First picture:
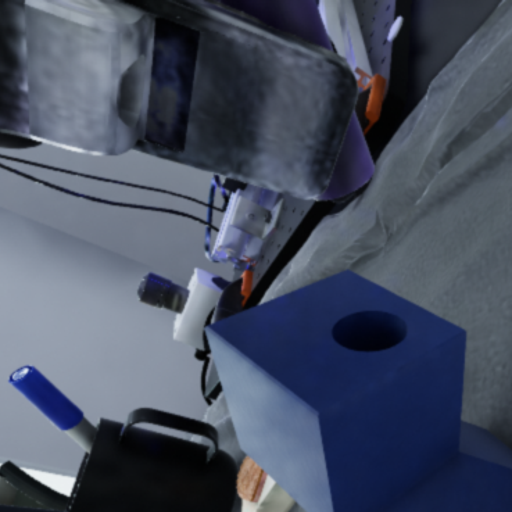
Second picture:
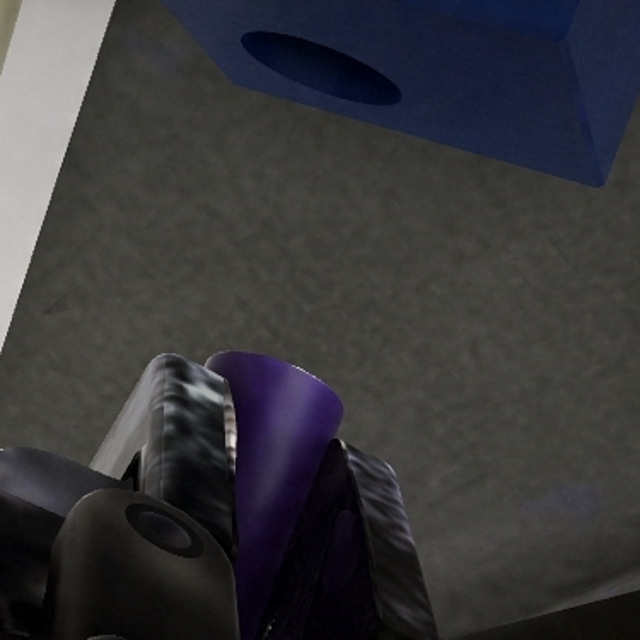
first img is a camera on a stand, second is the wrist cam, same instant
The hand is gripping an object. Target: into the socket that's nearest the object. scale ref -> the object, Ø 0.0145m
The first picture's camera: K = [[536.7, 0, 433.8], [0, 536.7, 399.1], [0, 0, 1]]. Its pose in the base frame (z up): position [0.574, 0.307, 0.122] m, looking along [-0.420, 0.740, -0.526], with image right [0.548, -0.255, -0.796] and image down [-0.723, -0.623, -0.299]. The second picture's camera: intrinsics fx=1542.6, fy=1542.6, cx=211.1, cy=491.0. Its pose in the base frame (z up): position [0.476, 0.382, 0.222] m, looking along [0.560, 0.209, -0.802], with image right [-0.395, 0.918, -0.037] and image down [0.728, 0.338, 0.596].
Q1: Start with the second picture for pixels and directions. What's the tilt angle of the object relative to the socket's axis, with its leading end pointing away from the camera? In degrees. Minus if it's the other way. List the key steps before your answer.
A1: If it were straight, the object would be seen about 87° from end-on
It's seen about 69° from end-on
Its tail end leans 87 - 69 = 18° toward the camera, so its leading end points away from the camera
Answer: +18

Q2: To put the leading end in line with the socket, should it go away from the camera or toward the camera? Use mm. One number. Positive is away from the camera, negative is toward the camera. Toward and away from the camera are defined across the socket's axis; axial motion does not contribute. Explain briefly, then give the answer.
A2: The second picture: leading end at [275, 387], socket at [321, 69]
The first picture: leading end at [340, 180], socket at [370, 330]
Let g be the gap along the axis, d the offset away from the second picture's camera, and s the offset to the right in the second picture
s ≈ 6.7 mm
In the second picture it looks 29.6 mm out along the axis: 0.97 g + 0.25 d - 0.01 s = 29.6
In the first picture it looks -3.7 mm across the axis (right is positive): 0.95 d - 0.33 s = -3.7
Solving: g = 31.0 mm, d = -1.6 mm
Answer: +1.6
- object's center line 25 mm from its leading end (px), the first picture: [280, 35]
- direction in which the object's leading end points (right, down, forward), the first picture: [0.25, 0.63, 0.74]
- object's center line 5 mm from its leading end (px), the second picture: [257, 432]
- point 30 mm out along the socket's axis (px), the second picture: [214, 354]
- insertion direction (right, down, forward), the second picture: [0.35, -0.94, -0.02]
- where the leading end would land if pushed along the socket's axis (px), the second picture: [386, 89]
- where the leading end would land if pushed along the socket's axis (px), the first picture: [353, 317]

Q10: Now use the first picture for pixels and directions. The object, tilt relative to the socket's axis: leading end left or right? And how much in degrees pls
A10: right, 17 deg

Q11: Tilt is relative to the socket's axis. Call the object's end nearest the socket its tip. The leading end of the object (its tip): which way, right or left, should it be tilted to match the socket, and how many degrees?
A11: Left, 17°
